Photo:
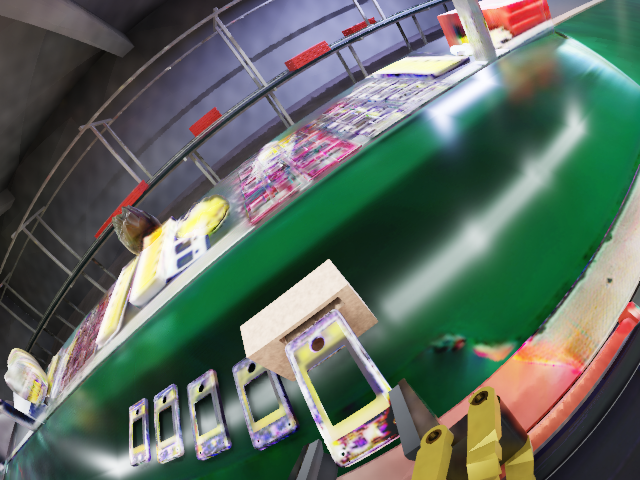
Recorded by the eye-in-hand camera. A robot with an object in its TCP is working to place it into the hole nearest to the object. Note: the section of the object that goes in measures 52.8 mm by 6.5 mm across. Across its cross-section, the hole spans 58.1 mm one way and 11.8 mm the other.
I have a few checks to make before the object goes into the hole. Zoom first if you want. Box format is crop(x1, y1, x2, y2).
crop(190, 230, 440, 480)
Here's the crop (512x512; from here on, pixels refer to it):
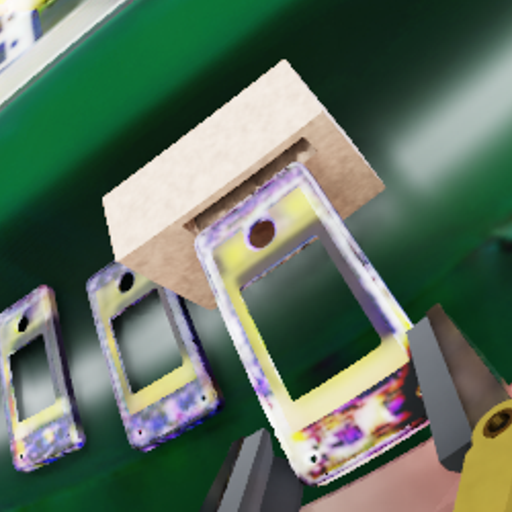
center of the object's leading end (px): [247, 202]
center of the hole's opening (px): [249, 189]
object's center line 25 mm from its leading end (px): [272, 251]
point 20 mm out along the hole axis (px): [268, 227]
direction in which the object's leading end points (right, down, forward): [-0.37, -0.48, 0.80]
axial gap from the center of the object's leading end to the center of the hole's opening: 2.9 mm
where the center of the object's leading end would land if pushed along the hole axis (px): [244, 197]
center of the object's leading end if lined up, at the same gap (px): [252, 195]

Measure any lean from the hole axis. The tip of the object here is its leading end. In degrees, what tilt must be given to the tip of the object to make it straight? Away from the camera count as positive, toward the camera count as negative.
+2°

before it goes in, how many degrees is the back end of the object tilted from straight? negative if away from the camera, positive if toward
-2°

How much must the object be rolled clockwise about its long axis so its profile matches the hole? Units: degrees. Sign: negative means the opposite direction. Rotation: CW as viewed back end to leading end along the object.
2

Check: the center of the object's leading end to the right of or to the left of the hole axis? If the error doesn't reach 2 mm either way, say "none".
left

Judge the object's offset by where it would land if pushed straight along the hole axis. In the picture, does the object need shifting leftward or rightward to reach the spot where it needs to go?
It needs shifting rightward.
